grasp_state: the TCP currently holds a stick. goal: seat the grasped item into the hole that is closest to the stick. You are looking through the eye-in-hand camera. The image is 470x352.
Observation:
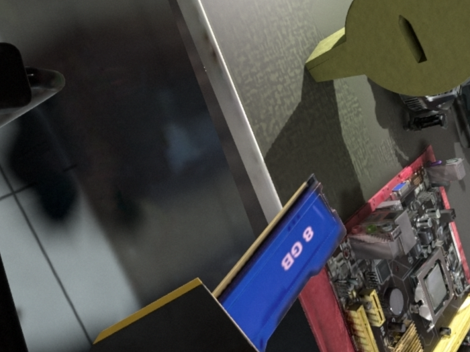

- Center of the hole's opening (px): (411, 39)
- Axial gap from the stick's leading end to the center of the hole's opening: 137.2 mm
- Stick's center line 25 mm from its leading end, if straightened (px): (306, 245)

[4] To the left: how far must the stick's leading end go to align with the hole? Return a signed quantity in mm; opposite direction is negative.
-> -0.2
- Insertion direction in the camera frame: [0.45, -0.70, 0.55]

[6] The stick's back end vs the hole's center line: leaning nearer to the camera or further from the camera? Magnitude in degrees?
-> 3° nearer

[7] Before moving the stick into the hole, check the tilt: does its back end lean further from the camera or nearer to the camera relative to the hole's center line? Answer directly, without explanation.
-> Nearer
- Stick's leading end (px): (328, 202)
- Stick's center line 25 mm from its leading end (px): (300, 239)
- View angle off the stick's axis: 51°
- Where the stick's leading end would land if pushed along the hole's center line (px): (411, 39)
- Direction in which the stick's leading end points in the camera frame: [0.55, -0.60, 0.57]
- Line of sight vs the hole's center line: 34°
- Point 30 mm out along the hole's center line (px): (397, 67)
